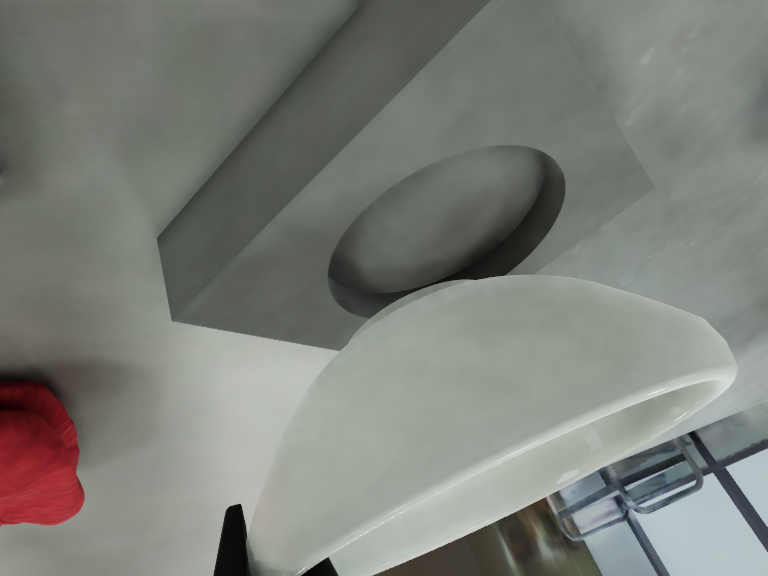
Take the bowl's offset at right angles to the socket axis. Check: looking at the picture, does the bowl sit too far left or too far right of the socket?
Too far left
